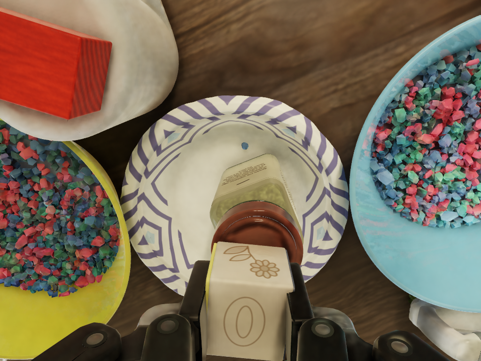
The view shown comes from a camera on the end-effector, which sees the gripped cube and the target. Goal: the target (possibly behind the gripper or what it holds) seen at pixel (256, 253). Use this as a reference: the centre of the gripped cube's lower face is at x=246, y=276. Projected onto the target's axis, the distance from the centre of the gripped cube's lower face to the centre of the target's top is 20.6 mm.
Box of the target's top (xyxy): [210, 209, 303, 292]
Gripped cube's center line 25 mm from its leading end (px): x=246, y=313
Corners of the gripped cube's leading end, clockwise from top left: x=214, y=240, x=286, y=247, x=277, y=311, x=209, y=304
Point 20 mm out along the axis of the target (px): x=257, y=276
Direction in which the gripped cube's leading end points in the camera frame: [0.02, -0.26, 0.97]
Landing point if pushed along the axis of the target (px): x=247, y=252
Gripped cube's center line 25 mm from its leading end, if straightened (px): x=245, y=315
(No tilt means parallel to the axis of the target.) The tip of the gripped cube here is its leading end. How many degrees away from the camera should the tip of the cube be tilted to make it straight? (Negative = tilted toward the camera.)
-2.1°
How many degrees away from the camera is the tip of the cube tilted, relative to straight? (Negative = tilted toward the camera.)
2.1°
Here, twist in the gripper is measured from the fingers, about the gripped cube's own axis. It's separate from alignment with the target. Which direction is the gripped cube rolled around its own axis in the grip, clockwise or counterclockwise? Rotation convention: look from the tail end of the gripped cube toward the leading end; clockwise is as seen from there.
Clockwise
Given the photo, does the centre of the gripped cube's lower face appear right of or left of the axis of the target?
Left
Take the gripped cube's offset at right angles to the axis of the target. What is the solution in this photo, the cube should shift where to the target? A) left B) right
B
